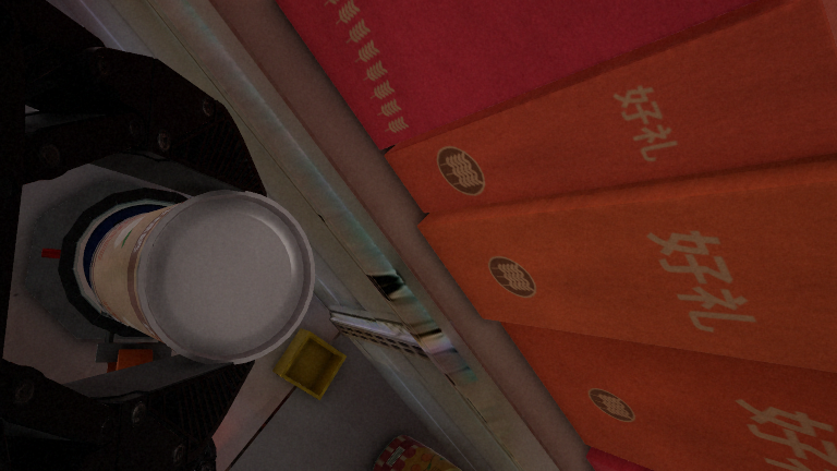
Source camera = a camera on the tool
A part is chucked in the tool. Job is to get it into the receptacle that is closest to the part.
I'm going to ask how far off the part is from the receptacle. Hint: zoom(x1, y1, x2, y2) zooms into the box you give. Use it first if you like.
zoom(0, 60, 330, 390)
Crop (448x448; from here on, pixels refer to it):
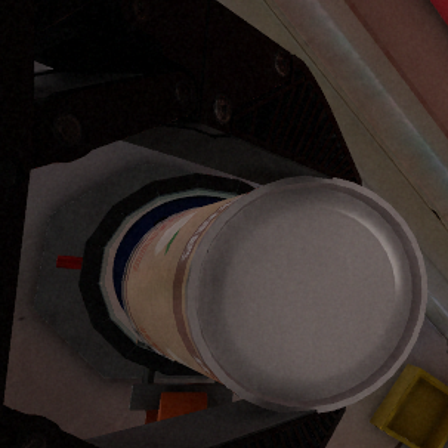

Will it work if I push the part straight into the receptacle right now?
Not yet. Tilt the part's rear end 8 degrees to the left, pivoting on its leading end. Shift the part 3.9 mm to the left and 4.4 mm toward the top of the picture. Then slide it straight in.

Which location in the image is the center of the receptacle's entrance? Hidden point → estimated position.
[204, 274]

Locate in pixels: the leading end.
[217, 285]

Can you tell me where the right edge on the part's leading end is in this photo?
[299, 284]

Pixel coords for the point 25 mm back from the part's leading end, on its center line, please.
[235, 287]

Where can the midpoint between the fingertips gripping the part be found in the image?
[318, 292]

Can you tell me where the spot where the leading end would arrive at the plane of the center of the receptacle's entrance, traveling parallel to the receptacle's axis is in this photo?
[216, 285]

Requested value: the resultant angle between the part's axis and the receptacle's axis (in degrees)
8

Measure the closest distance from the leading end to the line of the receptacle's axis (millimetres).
5.9
